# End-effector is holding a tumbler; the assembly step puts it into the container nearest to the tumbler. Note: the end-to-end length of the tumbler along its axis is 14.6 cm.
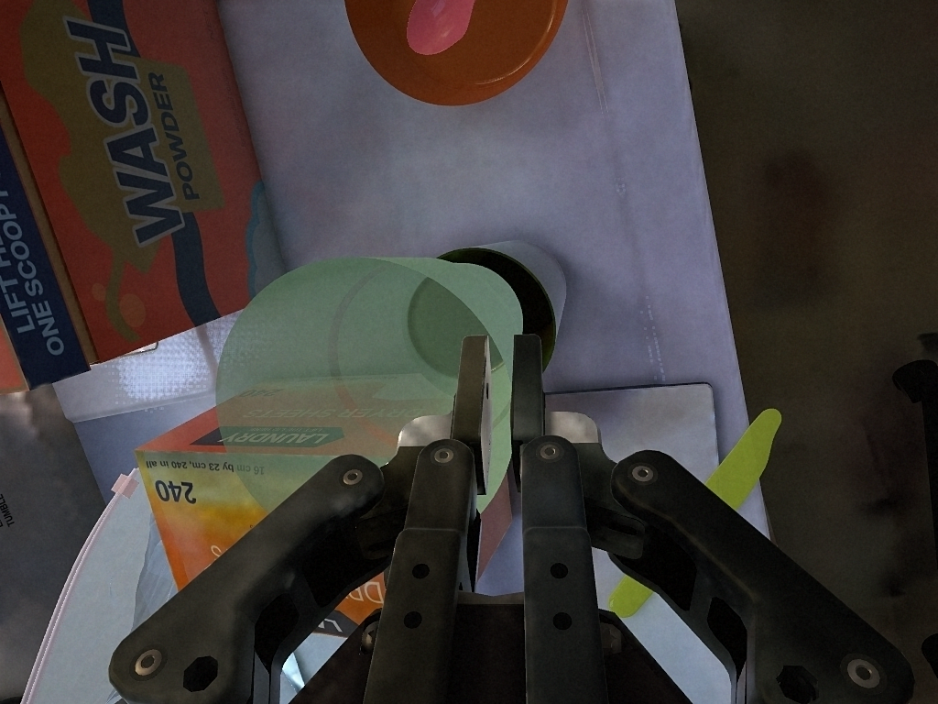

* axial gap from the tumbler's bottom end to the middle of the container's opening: 19 mm
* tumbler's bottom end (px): (465, 321)
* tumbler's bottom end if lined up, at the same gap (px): (466, 337)

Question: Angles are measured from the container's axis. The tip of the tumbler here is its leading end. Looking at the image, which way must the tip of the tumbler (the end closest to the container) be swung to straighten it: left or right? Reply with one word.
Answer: right

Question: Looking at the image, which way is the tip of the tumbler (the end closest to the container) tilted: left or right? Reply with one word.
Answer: left
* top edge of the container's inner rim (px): (476, 249)
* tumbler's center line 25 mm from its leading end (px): (454, 331)
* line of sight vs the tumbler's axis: 13.9°
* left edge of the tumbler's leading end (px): (409, 318)
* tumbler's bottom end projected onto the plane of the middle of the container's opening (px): (475, 312)
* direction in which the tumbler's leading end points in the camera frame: [0.18, -0.20, 0.96]
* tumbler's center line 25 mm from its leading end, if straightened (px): (449, 335)

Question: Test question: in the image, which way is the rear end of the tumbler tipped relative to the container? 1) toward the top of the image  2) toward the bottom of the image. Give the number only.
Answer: 1

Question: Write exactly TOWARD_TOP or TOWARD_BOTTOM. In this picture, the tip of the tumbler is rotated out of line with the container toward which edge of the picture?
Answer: TOWARD_BOTTOM
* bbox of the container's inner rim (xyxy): [403, 250, 553, 400]

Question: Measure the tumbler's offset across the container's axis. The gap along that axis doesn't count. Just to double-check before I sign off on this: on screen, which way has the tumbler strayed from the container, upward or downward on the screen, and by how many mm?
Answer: Upward, 8 mm
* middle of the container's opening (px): (476, 327)
